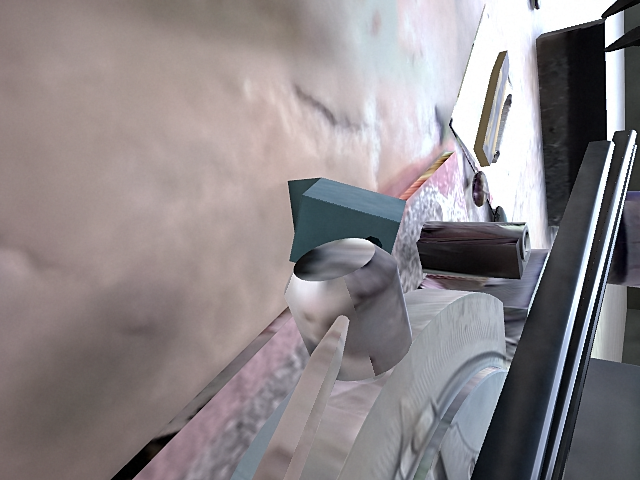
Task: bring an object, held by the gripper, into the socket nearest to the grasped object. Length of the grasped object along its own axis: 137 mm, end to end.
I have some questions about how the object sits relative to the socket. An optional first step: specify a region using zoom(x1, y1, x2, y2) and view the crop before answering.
zoom(220, 170, 470, 420)
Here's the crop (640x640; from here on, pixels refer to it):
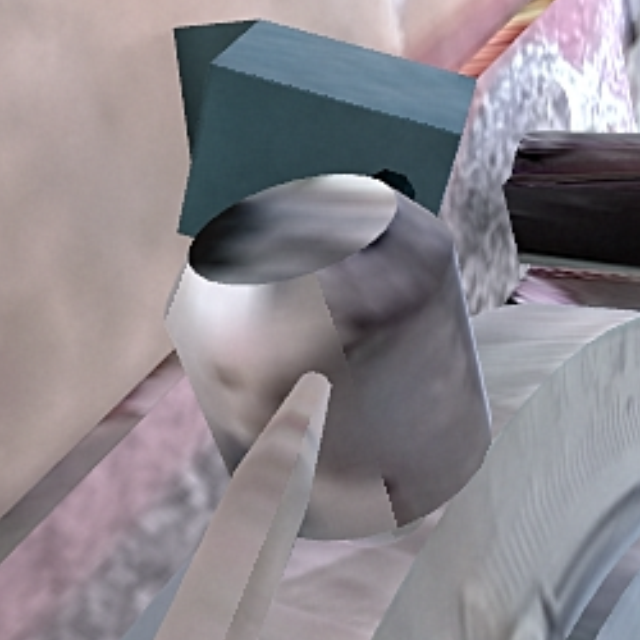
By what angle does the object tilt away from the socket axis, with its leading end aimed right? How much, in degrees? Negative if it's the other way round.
1
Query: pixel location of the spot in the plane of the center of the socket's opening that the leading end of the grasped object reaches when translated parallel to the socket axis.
x=395, y=182
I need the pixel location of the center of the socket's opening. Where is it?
x=388, y=194
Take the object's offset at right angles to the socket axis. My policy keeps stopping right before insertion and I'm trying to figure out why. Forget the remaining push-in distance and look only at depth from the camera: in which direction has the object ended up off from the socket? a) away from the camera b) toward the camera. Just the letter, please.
b
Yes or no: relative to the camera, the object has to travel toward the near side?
No
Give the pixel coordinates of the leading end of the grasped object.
x=315, y=385
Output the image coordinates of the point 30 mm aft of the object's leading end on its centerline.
x=242, y=558
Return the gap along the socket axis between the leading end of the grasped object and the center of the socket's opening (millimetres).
70 mm
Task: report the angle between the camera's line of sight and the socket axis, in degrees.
23°
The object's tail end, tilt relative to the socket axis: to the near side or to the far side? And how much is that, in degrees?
far side, 4°
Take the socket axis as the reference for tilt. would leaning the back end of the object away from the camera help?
no
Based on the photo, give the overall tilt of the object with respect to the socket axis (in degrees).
4°
